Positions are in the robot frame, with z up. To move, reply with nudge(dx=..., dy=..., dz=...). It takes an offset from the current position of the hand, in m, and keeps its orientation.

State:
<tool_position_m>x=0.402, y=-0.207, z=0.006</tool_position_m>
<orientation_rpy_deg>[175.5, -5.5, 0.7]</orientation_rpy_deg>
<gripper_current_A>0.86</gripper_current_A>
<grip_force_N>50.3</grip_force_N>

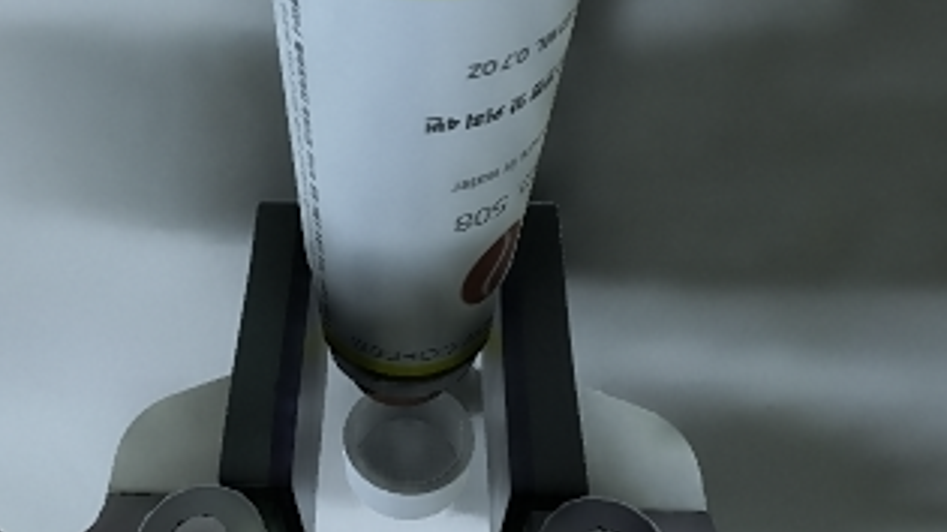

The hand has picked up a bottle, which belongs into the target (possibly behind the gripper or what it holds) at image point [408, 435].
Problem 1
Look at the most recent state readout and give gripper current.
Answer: 0.86 A
